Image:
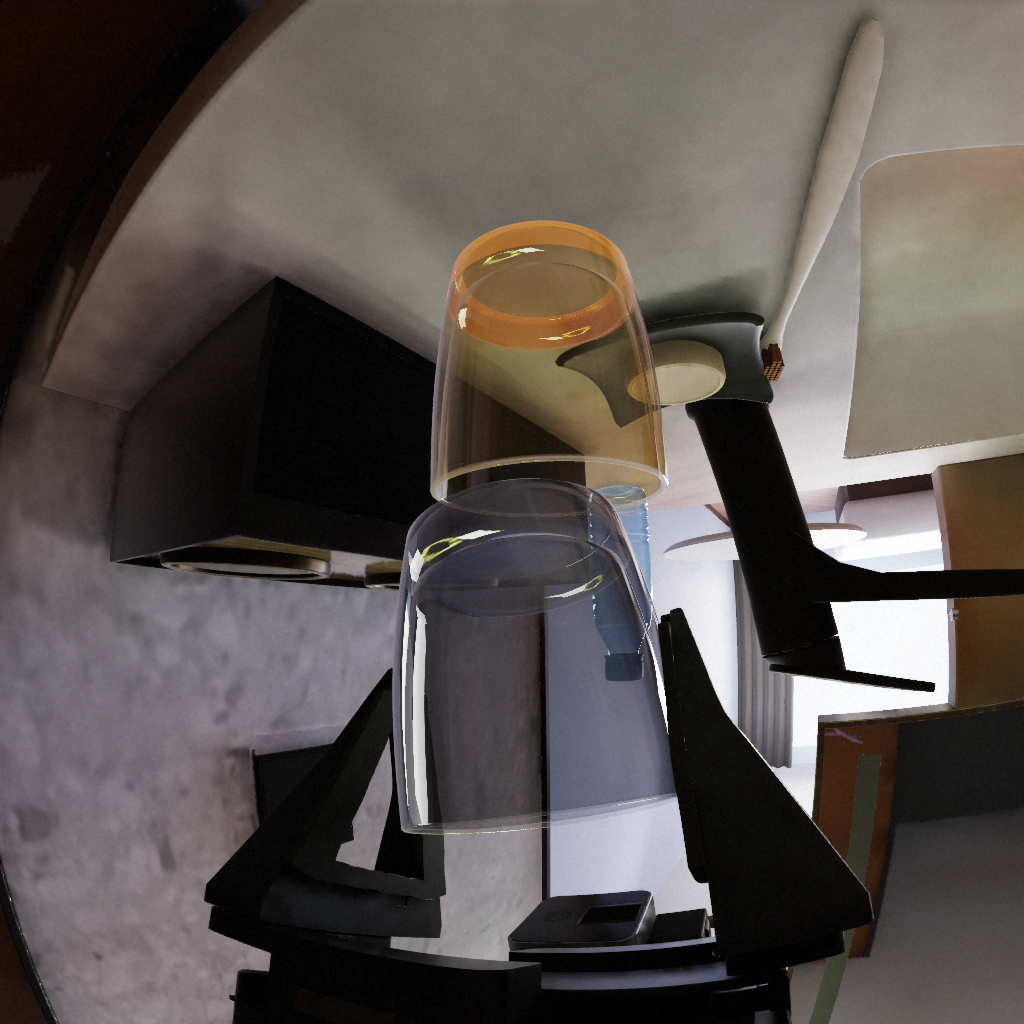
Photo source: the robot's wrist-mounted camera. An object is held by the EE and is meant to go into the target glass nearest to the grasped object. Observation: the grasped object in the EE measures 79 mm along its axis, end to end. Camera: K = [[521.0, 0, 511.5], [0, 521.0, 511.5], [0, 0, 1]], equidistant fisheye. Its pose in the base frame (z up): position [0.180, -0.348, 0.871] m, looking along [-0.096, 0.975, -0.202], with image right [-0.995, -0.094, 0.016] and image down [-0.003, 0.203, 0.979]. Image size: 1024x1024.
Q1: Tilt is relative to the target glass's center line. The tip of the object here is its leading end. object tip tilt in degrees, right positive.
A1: -6
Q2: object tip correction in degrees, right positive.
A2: 6
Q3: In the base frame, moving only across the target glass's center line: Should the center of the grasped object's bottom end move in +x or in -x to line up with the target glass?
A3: -x
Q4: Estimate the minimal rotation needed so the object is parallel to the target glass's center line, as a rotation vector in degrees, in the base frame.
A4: [-21, 4, 0]
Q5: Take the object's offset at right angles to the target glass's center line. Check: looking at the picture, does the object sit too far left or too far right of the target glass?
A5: Too far left
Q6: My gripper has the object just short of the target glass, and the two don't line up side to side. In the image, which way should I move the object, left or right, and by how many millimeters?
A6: Right, 11.1 mm
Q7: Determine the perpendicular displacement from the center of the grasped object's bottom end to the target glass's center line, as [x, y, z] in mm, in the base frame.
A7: [-11.4, 1.5, 0.0]
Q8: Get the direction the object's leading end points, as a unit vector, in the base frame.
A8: [0.06, 0.35, -0.93]
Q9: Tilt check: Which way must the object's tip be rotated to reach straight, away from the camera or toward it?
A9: The tip must be rotated 20° toward the camera.
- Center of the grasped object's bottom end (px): (513, 536)
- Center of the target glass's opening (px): (549, 494)
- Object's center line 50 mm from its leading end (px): (535, 707)
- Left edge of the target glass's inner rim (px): (438, 497)
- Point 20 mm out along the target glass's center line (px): (551, 560)
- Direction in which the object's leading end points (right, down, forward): [-0.11, -0.84, 0.52]
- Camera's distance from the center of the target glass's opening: 15.7 cm
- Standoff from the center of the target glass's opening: 13.1 mm
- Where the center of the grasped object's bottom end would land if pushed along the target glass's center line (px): (512, 493)
